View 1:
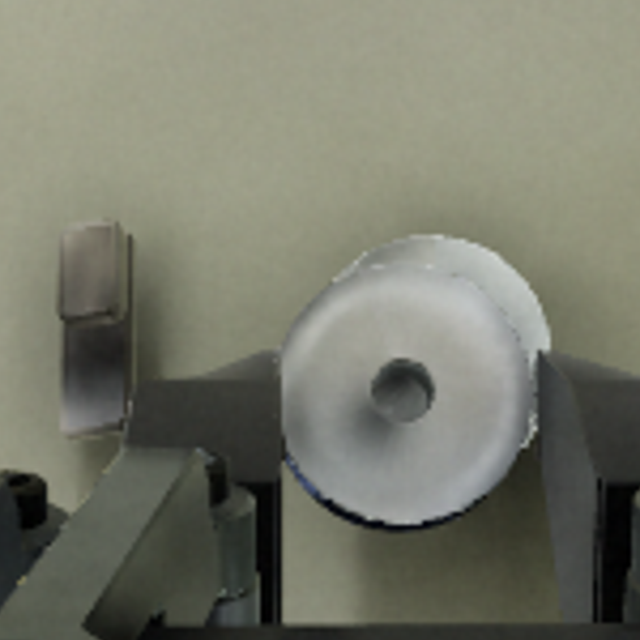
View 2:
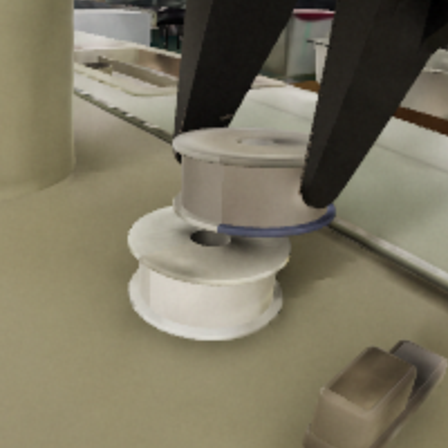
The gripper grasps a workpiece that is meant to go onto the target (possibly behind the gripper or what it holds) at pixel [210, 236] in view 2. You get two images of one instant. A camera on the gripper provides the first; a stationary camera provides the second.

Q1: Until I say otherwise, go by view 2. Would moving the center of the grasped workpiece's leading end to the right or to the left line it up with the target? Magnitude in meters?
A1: 0.0064 m left
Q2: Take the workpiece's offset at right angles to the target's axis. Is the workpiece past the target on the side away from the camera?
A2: Yes
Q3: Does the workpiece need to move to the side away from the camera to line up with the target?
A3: No
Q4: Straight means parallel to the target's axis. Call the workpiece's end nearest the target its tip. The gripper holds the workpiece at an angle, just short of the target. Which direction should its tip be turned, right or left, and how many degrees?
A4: Left, 3 degrees
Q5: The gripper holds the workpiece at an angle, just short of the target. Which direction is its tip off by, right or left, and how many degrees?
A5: Right, 3 degrees
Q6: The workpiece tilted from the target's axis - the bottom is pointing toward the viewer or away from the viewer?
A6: Toward
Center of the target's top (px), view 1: (428, 354)
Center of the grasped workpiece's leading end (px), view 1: (398, 406)
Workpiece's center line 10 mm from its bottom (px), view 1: (402, 392)
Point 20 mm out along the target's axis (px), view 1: (418, 313)
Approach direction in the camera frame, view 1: [0.08, 0.25, 0.96]
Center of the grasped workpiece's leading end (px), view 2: (254, 208)
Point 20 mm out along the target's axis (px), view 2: (220, 111)
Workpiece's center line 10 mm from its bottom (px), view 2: (257, 146)
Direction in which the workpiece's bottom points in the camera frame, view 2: [-0.03, 0.95, 0.30]
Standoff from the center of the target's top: 0.0043 m
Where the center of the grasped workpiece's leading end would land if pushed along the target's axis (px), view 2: (251, 232)
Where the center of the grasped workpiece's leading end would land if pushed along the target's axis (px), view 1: (400, 413)
